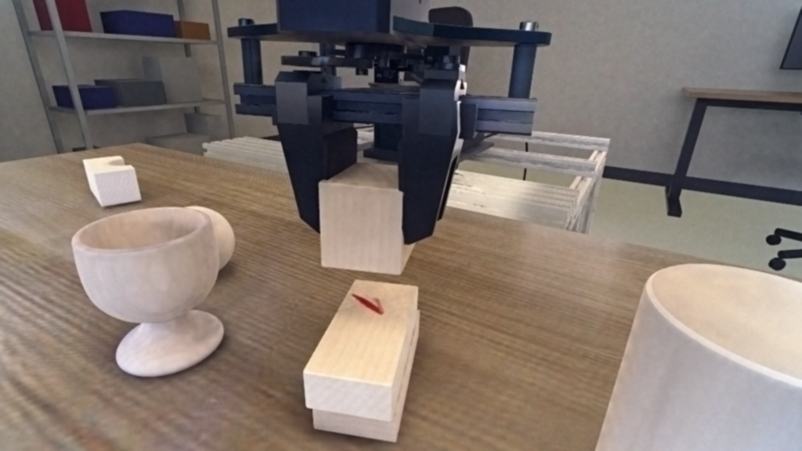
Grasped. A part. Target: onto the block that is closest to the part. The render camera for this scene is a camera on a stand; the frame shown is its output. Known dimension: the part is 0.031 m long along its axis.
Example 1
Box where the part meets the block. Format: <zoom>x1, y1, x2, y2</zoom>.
<zoom>210, 120, 540, 450</zoom>
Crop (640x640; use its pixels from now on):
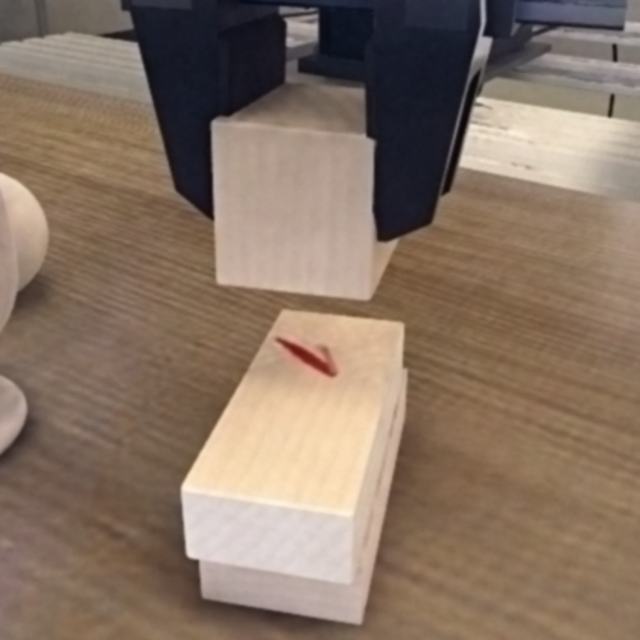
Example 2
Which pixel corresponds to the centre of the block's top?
(311, 390)
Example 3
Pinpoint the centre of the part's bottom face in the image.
(315, 259)
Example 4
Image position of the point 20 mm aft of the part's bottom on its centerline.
(314, 162)
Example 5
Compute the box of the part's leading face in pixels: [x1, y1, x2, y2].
[215, 221, 401, 305]
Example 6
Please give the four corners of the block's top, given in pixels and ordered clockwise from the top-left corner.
(281, 307), (406, 321), (354, 514), (177, 487)
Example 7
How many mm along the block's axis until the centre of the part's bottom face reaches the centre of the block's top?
23 mm
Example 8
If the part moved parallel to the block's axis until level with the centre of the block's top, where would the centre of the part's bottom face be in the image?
(315, 359)
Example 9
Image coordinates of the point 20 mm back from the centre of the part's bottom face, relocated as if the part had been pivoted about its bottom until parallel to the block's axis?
(314, 162)
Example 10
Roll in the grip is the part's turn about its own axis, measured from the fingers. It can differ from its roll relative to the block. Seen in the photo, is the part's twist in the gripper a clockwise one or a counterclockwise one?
It's a counterclockwise twist.
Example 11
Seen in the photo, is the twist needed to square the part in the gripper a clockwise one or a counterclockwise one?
It's a clockwise twist.
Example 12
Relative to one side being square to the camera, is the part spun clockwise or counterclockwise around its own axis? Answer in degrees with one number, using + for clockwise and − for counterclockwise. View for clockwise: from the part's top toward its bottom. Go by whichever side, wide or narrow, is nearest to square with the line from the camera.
17
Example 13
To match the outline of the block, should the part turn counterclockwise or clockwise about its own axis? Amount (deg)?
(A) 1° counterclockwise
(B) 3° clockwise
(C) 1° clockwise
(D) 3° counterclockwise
D
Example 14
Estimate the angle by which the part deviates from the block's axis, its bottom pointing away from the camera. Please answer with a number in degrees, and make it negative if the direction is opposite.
0
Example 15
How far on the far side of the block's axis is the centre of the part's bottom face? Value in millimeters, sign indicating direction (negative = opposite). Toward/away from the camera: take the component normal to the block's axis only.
11
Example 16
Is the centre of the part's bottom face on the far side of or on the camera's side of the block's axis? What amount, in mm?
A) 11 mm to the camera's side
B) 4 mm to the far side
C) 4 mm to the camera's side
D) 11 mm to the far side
D
